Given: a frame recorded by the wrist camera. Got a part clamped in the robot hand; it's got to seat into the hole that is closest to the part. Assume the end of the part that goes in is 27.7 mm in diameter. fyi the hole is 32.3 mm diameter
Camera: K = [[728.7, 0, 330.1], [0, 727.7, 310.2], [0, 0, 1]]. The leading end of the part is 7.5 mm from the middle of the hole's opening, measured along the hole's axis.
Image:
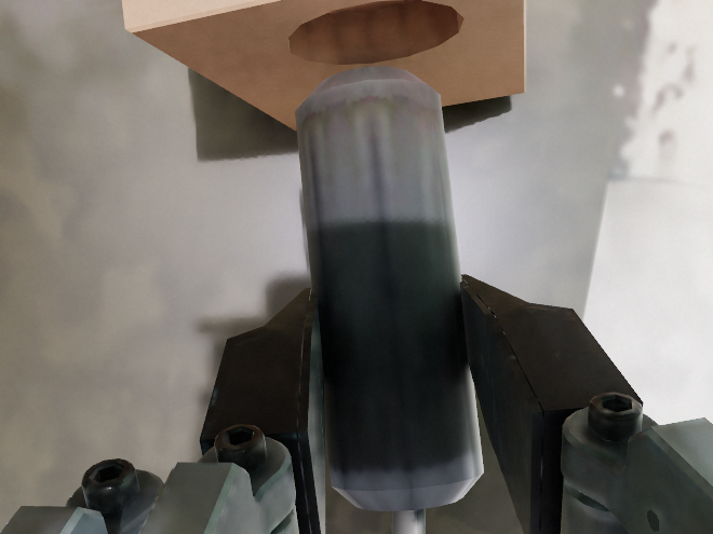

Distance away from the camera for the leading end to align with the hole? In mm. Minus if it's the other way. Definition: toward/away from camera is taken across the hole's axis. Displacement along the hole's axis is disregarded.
-5.1

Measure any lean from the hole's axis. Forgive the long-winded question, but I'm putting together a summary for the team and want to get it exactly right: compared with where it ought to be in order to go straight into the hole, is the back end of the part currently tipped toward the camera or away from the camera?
Toward

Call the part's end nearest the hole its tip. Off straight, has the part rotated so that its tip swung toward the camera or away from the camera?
Away from the camera
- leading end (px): [366, 86]
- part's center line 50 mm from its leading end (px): [388, 350]
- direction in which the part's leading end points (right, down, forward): [-0.08, -0.99, 0.08]
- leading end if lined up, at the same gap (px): [378, 77]
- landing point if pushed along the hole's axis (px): [362, 46]
